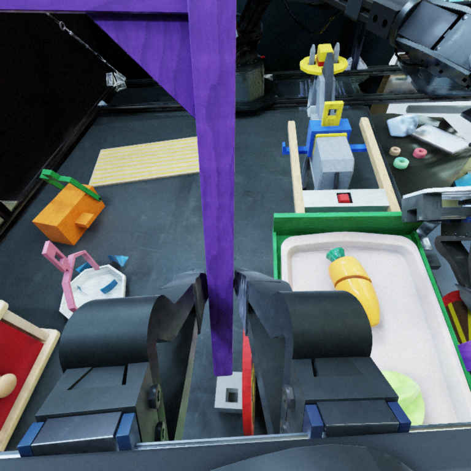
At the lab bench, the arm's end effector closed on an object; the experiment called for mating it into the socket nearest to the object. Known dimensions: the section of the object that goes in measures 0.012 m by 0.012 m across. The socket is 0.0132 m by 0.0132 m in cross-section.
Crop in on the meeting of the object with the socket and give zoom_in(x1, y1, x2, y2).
zoom_in(170, 330, 270, 430)
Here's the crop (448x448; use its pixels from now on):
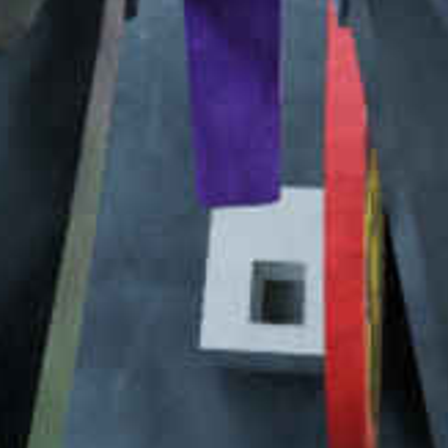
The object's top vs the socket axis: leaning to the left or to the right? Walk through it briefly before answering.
Lower end at [238, 177]
30 mm back along its center line: [234, 64]
If it were straight, that would be at [211, 120]
The difference has a component of 20.5 px to the right
At about 7.45 px/mm, that's 20.5 / 7.45 = 2.8 mm
Its top leans asin(2.8 / 30) = 5° that way, so its lower end points to the left
Answer: right
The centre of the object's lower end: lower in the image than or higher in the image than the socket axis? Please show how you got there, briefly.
Lower end at [238, 177], socket at [277, 292]
Gap along the axis ≈ 136.2 mm
Pushed straight in, it lands at [306, 318]
Its miss has a component of 26.8 px toward the bottom of the picture
Scale that way ≈ 4.84 px/mm
Offset = 26.8 / 4.84 = 5.5 mm
Answer: lower
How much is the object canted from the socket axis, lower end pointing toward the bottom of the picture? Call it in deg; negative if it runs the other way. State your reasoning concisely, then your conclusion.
Lower end at [238, 177]
30 mm back along its center line: [234, 64]
If it were straight, that would be at [211, 120]
The difference has a component of 58.6 px toward the top of the picture
At about 7.82 px/mm, that's 58.6 / 7.82 = 7.5 mm
Its top leans asin(7.5 / 30) = 14° that way, so its lower end points toward the bottom of the picture
Answer: 14
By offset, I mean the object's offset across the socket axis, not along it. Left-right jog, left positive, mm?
6.8 mm
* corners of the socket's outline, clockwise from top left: [252, 259], [306, 262], [303, 325], [248, 322]
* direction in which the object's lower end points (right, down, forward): [-0.01, 0.80, 0.60]
